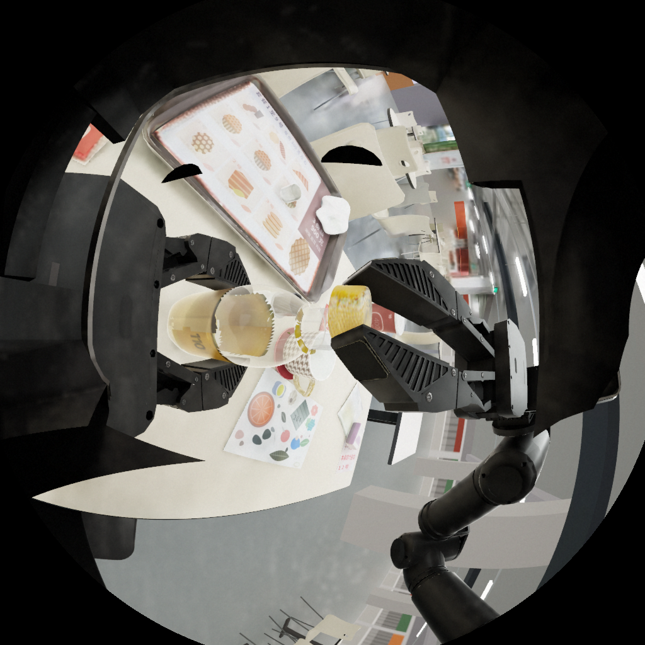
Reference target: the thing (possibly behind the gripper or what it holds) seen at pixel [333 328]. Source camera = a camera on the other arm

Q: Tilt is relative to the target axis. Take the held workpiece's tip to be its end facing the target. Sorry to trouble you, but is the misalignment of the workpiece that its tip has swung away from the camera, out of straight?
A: No
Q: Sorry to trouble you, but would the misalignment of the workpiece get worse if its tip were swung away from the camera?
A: No
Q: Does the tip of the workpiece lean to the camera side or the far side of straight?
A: It leans to the camera side, by 12.3°.
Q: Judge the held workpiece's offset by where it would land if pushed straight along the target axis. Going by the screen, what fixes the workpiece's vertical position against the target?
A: Bring it lower
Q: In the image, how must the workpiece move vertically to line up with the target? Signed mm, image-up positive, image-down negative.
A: -8.2 mm
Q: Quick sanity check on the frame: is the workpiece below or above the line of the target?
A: Above
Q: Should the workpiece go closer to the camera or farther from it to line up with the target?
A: Farther
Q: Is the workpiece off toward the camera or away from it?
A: toward
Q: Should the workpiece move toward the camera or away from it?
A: away
